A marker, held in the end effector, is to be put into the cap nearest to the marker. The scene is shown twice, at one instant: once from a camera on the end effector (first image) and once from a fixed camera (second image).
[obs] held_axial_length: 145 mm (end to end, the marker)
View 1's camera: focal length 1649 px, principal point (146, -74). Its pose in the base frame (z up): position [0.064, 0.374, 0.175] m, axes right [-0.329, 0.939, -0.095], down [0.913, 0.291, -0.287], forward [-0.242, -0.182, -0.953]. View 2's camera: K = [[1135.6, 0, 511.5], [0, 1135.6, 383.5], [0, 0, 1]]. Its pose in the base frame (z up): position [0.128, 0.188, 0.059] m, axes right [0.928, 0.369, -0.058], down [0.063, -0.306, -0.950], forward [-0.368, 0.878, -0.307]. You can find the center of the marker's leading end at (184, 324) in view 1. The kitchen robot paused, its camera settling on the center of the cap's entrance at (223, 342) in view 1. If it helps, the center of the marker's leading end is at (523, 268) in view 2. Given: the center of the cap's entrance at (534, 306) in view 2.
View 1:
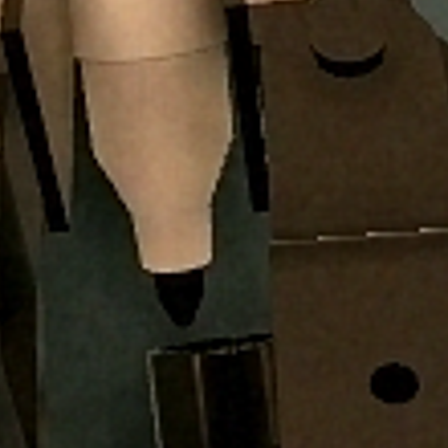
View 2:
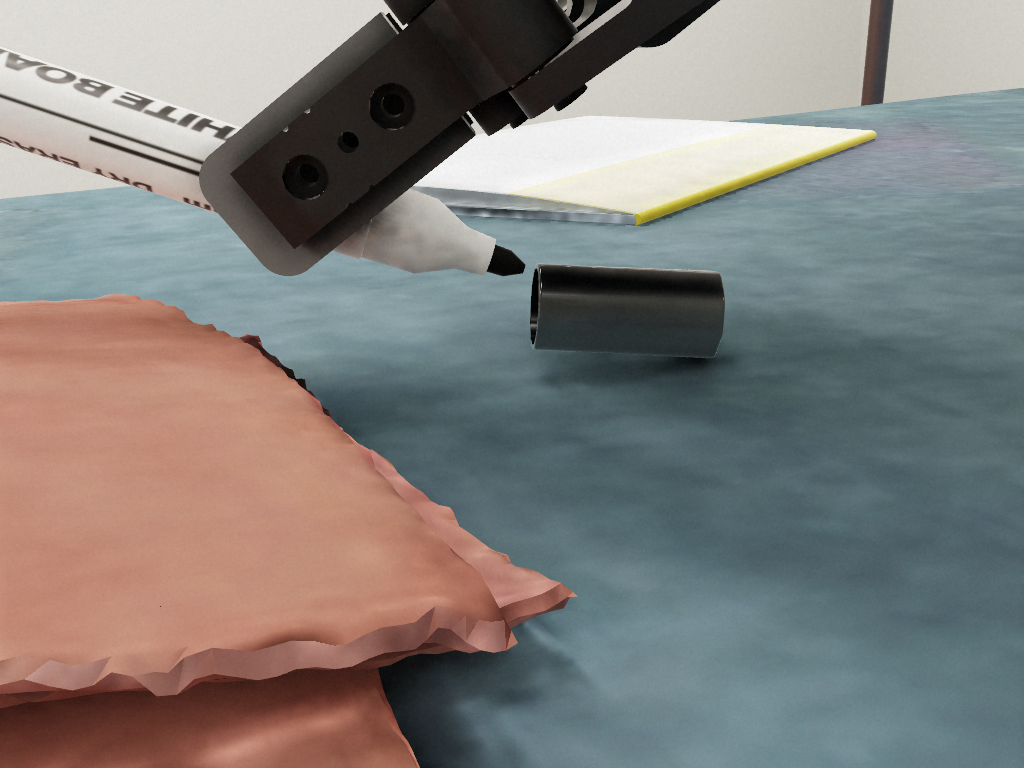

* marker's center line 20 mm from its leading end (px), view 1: (159, 112)
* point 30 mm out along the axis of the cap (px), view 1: (184, 34)
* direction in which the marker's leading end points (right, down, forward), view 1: [0.12, 0.99, 0.09]
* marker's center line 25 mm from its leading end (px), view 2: (379, 220)
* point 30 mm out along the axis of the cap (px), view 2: (357, 298)
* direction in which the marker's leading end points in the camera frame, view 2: [0.94, 0.30, 0.14]
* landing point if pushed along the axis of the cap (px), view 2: (539, 269)
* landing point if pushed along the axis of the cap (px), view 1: (187, 352)
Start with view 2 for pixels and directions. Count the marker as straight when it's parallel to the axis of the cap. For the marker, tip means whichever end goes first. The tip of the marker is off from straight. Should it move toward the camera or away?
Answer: toward
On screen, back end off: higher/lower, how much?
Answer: Higher, 16°
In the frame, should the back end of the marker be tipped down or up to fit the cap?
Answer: down
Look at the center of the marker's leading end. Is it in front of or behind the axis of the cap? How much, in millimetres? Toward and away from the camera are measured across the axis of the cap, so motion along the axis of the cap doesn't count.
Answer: 4.5 mm in front
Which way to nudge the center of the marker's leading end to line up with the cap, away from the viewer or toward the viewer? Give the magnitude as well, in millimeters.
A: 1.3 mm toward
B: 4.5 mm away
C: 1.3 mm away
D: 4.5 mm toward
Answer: B
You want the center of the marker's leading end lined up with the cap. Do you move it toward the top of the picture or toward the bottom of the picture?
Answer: down
